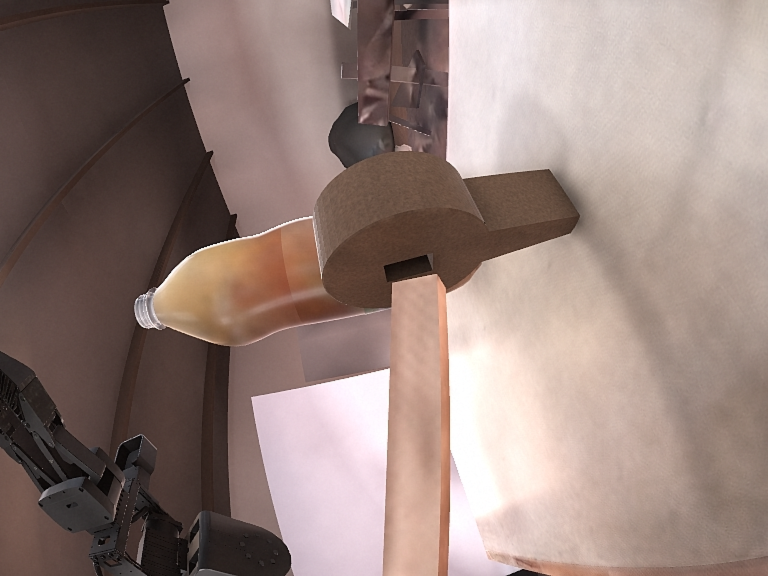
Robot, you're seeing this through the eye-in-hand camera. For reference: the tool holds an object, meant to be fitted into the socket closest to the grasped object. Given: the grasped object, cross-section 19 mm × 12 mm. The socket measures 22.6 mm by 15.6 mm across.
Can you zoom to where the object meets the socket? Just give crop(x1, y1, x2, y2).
crop(250, 180, 610, 540)
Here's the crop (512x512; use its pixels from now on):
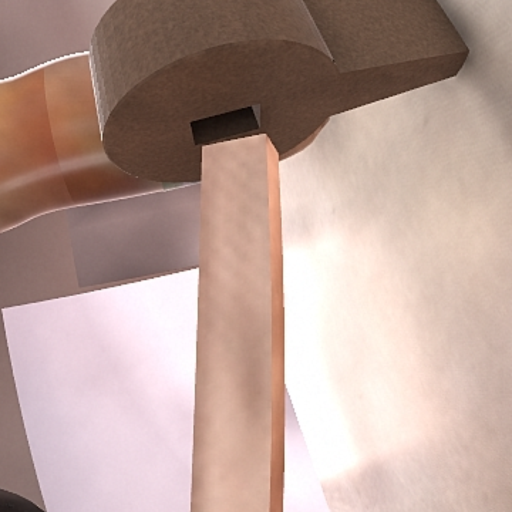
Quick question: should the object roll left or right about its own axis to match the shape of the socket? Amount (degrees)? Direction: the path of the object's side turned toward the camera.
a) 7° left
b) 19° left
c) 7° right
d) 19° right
d
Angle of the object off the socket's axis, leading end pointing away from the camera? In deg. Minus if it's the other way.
4
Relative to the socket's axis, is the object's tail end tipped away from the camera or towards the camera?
Towards
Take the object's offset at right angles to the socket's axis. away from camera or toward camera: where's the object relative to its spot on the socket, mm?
toward camera, 11 mm
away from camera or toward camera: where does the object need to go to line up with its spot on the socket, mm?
away from camera, 11 mm
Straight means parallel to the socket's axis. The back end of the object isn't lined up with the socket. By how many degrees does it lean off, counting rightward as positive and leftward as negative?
-15°
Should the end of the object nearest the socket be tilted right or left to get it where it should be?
left
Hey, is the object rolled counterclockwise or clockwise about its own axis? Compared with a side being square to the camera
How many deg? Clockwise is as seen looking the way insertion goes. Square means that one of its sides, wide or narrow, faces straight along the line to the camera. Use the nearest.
Counterclockwise, 20°
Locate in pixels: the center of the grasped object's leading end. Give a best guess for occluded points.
(240, 149)
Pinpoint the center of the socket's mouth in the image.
(226, 125)
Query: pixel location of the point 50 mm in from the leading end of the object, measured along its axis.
(241, 324)
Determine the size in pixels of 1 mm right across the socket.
3.1
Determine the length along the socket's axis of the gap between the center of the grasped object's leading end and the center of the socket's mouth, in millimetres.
15 mm
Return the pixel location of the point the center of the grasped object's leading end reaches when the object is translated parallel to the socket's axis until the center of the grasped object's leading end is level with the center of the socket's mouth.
(226, 106)
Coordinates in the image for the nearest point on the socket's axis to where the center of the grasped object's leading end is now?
(239, 166)
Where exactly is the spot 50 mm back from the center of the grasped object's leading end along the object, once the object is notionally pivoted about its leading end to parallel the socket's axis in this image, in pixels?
(293, 318)
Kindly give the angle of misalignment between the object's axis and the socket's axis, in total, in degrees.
15°
